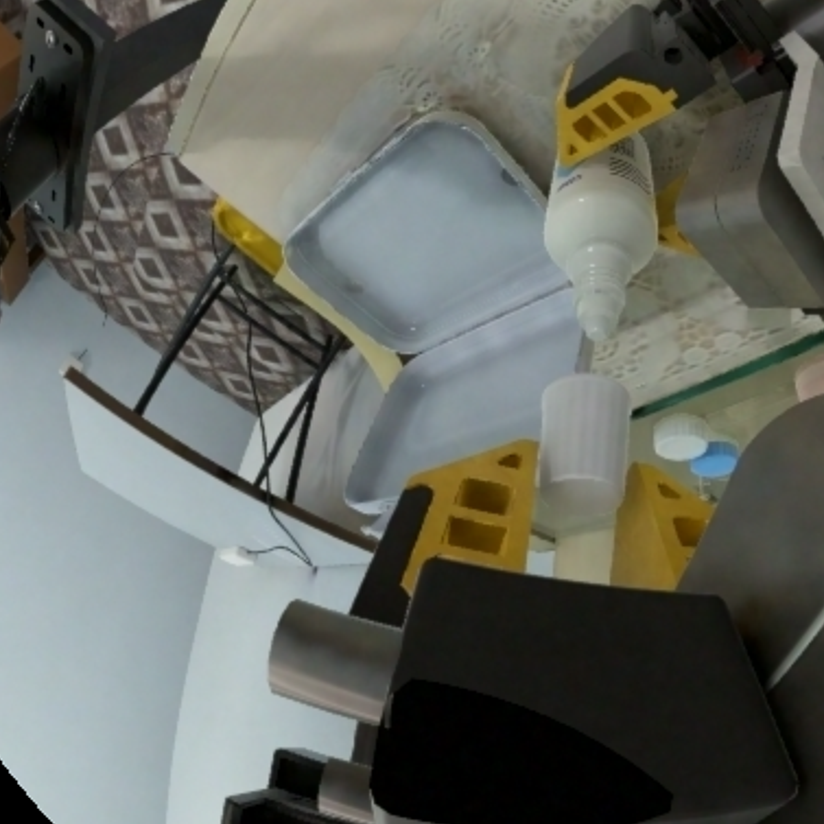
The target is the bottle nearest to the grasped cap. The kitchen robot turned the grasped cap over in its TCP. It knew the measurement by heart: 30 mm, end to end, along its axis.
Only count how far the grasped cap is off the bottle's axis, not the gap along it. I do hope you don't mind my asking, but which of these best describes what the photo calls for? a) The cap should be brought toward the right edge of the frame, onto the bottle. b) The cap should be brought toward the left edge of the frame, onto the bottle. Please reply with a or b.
a
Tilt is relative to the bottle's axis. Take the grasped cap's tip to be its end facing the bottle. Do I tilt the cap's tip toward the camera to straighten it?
Yes.
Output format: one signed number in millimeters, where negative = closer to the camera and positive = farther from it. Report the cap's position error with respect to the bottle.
-4
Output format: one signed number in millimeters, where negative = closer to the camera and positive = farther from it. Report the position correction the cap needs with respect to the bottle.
4
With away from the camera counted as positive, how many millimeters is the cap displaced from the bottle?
-4 mm
